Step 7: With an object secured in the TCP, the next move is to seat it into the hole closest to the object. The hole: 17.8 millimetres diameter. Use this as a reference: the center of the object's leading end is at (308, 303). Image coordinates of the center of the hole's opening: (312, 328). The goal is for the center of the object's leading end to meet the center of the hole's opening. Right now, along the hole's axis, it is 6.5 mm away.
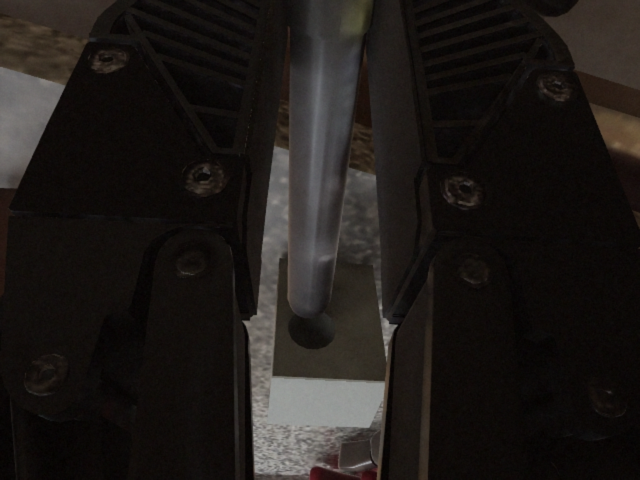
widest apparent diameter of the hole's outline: 48 px
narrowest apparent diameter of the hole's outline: 40 px
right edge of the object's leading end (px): (328, 306)
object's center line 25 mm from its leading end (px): (312, 256)
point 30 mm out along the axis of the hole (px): (322, 274)
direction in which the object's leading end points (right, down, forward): [-0.06, 0.71, 0.70]
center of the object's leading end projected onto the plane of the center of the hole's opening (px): (306, 313)
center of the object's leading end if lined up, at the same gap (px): (314, 317)

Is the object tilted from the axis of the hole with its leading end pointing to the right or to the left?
right

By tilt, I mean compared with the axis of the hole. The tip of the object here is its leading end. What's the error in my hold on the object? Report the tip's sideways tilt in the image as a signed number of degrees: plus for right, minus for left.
4°

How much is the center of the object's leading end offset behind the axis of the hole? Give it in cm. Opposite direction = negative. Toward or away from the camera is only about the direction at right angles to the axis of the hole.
0.62

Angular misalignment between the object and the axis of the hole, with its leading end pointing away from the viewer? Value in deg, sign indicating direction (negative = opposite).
1
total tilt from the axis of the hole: 4°
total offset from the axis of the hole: 0.68 cm
